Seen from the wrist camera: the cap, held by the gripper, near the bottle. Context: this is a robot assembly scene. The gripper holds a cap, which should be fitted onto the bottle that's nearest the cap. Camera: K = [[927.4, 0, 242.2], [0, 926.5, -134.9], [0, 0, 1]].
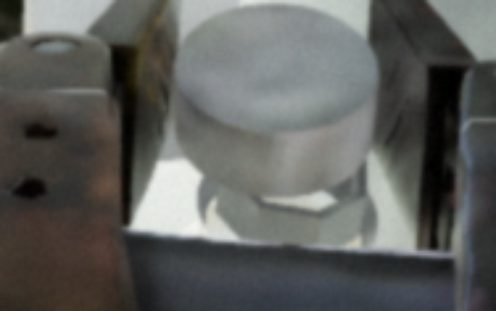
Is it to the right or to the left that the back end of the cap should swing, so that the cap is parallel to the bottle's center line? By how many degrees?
6.0° right
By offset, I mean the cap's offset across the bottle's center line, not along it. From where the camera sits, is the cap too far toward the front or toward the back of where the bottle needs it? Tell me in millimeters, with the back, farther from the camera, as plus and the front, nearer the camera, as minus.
-2.8 mm
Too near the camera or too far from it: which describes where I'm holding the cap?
Too near the camera.
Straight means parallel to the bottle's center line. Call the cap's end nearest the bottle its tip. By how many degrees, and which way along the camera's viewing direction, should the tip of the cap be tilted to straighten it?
5.5° toward the camera
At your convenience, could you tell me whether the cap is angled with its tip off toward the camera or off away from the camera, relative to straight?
Away
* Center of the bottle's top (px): (295, 162)
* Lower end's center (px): (274, 124)
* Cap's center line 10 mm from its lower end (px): (276, 66)
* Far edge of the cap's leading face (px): (285, 62)
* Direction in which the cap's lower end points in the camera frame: [-0.01, 0.90, 0.44]
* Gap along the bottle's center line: 7.9 mm
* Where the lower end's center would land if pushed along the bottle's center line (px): (266, 169)
